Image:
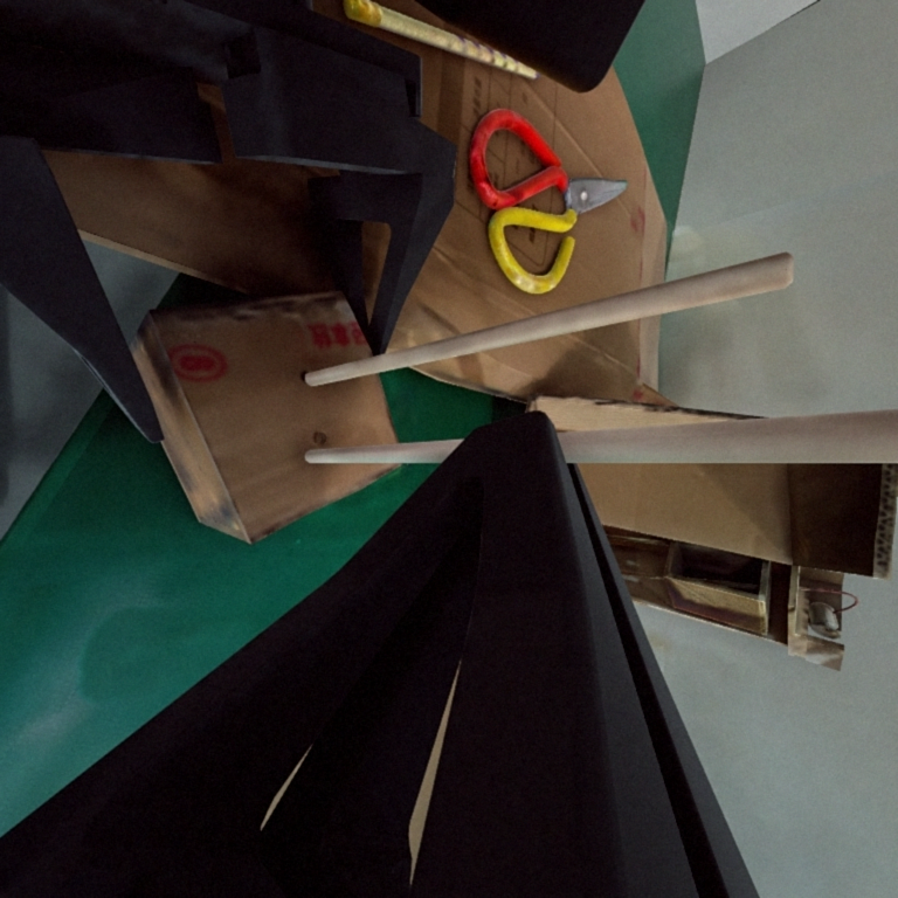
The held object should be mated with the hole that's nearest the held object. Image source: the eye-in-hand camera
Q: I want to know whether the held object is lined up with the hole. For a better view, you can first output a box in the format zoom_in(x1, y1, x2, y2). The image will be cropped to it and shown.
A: zoom_in(250, 390, 370, 510)
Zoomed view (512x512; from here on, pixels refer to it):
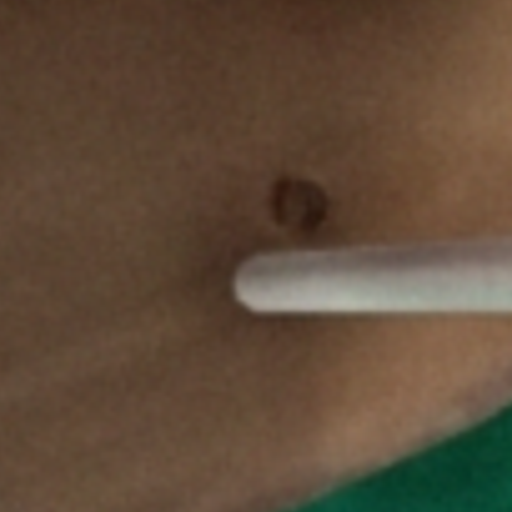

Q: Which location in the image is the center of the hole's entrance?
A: x=305, y=204

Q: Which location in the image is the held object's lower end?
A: x=259, y=282

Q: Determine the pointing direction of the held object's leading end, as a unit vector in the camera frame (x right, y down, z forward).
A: [-0.64, 0.03, 0.76]

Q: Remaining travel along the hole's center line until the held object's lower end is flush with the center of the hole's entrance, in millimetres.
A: 3 mm

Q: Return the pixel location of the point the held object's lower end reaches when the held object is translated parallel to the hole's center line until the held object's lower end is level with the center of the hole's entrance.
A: x=243, y=281

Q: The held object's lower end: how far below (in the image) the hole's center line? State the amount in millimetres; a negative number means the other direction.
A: 7

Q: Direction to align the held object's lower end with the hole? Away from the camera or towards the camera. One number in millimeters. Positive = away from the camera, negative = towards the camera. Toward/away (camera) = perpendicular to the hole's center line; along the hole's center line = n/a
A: 5

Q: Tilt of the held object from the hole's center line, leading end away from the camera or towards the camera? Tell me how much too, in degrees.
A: away, 5°

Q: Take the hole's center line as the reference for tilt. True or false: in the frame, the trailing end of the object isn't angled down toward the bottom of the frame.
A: True

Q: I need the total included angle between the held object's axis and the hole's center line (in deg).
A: 6°
